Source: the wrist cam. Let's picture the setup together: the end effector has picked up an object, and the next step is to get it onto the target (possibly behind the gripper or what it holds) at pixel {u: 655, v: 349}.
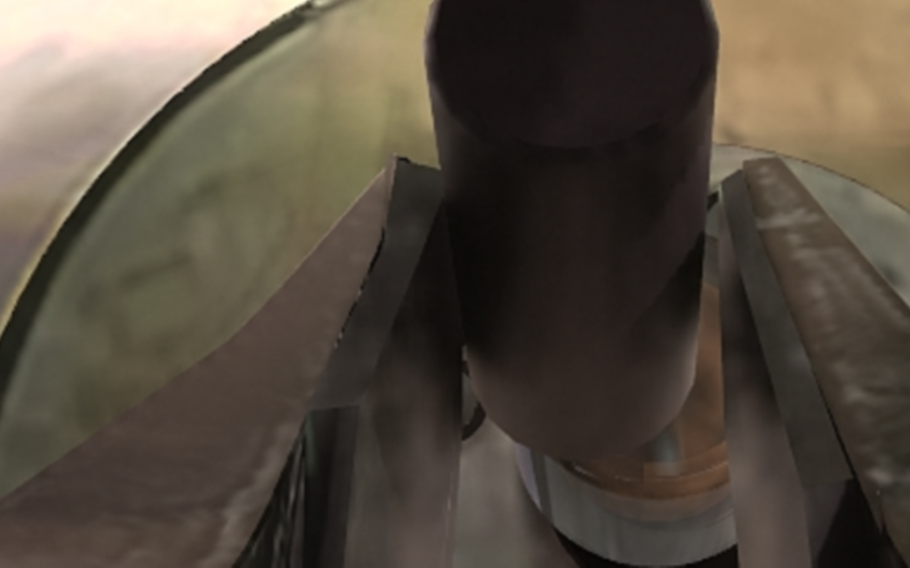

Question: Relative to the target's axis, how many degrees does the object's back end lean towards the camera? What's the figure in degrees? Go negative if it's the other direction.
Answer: 0

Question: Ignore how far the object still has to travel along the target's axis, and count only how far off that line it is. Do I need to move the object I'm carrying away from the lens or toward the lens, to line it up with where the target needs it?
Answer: I need to move it away from the lens.
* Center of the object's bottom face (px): [581, 356]
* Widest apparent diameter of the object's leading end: 230 px
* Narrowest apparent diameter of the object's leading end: 209 px
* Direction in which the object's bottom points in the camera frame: [0.04, 0.58, 0.81]
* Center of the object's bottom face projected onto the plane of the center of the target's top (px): [582, 387]
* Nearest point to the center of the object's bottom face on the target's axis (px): [656, 317]
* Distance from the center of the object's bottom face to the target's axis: 6.8 mm
